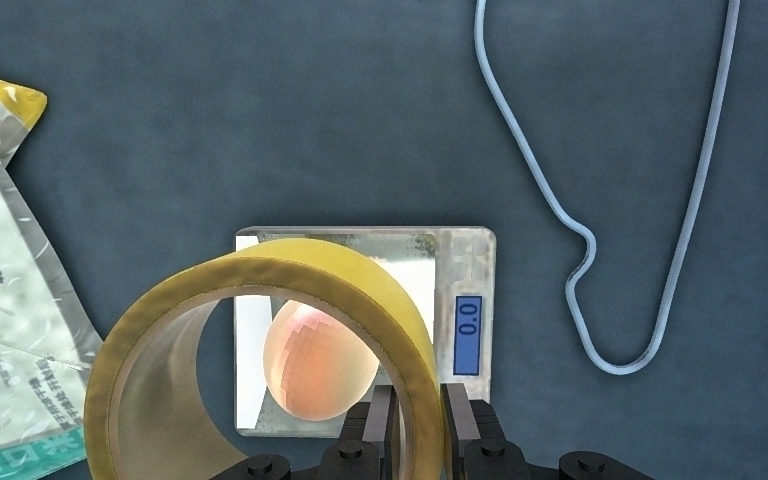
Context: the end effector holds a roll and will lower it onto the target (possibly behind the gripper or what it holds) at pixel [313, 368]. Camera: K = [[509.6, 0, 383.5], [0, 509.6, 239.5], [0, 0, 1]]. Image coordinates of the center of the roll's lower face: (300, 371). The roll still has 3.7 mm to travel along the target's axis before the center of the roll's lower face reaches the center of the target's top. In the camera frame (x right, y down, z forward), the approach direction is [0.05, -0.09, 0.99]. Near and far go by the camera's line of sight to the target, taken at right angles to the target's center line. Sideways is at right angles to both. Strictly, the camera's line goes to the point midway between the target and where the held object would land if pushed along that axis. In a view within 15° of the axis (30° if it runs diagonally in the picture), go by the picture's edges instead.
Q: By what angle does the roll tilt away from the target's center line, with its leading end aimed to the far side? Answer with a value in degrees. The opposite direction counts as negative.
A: -0.7
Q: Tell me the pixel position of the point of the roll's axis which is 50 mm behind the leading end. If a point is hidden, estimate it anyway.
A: (261, 435)
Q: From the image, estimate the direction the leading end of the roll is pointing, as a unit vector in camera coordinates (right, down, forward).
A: [0.06, -0.10, 0.99]
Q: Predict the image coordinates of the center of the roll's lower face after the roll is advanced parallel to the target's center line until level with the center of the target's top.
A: (302, 368)
